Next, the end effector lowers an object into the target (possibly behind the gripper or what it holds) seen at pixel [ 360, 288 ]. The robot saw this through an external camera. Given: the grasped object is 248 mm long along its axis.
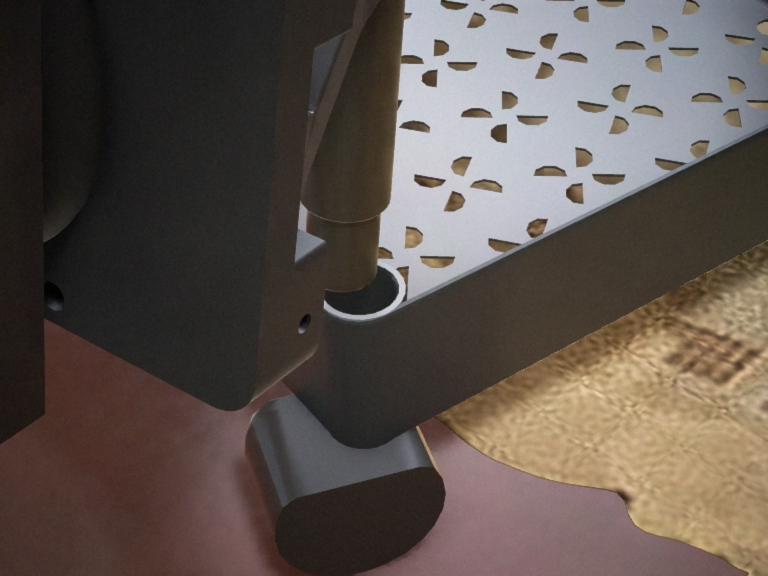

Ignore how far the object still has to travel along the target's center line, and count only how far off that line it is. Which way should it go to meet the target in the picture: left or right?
Right
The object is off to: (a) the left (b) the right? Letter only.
a
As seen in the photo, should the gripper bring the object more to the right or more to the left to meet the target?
It should bring it more to the right.
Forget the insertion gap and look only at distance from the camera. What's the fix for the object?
Move it toward the camera.
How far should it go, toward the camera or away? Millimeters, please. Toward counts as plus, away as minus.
+1.4 mm
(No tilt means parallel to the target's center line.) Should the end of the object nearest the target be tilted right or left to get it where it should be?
right
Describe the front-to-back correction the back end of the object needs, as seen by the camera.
Leaning toward the camera
